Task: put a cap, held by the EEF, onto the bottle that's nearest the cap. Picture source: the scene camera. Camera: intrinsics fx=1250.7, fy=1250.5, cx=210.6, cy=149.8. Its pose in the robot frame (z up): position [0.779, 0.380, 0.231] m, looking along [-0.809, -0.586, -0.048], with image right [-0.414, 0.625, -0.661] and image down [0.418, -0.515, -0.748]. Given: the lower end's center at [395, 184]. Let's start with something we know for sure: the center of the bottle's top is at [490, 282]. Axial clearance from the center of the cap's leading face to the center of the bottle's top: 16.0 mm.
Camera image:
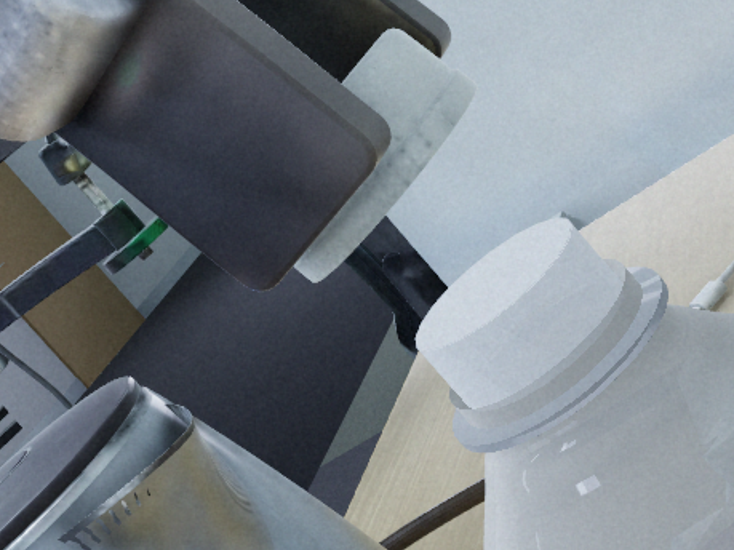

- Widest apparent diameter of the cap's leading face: 256 px
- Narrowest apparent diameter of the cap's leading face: 23 px
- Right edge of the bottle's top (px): [567, 217]
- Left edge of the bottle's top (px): [414, 345]
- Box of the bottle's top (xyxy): [414, 217, 571, 349]
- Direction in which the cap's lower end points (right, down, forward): [0.77, 0.63, -0.04]
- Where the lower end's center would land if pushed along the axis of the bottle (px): [489, 292]
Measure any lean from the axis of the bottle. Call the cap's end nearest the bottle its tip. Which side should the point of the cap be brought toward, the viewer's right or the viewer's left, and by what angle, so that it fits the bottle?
The viewer's left, 10°
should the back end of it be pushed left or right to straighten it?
right
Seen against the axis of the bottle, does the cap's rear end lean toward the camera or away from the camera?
Away
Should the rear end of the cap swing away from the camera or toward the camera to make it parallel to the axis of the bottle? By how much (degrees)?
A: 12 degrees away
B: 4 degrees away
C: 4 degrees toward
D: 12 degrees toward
C
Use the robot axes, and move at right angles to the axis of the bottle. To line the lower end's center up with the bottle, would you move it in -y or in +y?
-y
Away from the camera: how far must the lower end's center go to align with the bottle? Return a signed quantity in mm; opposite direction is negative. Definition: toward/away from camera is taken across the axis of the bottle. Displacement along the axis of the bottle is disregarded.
3
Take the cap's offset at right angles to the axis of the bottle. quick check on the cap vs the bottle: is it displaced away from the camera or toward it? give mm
toward the camera, 3 mm
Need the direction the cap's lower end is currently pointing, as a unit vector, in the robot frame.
[-0.02, 0.18, -0.98]
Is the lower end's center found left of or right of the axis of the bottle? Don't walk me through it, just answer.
Left
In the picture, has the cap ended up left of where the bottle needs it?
Yes
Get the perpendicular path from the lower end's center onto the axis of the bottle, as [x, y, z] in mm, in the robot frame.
[-2.9, -0.7, 0.0]
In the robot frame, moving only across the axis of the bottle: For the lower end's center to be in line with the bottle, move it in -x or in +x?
-x
